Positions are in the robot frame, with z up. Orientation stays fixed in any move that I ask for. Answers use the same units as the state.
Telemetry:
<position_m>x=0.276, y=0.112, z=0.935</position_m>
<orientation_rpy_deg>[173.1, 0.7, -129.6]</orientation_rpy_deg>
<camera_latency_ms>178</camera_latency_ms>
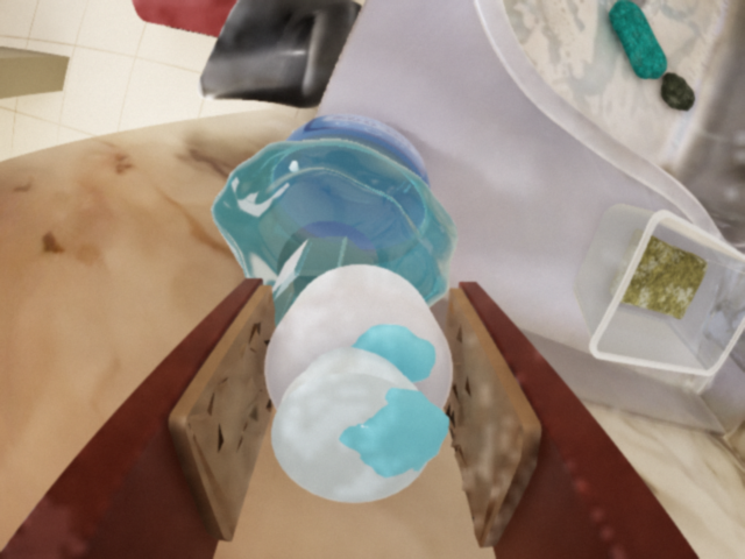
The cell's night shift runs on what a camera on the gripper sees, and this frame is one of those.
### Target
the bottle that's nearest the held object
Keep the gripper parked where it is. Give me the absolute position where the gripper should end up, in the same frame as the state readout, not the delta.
x=0.276, y=0.112, z=0.935
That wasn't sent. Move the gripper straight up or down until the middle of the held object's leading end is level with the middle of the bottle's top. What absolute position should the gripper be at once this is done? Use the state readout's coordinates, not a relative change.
x=0.276, y=0.112, z=0.928
